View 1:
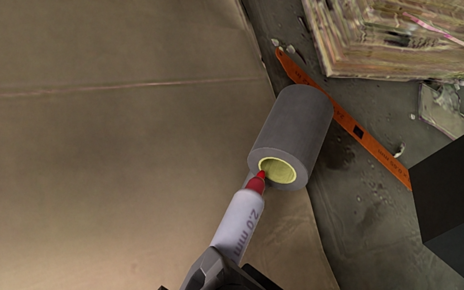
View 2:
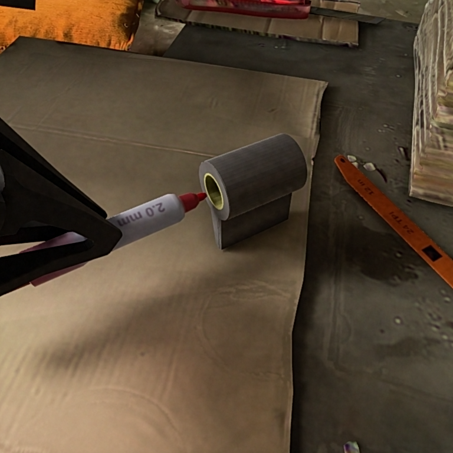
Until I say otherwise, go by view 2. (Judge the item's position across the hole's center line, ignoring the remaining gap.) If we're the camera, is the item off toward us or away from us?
away from us

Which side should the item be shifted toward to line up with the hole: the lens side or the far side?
the lens side

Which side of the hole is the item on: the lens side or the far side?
the far side
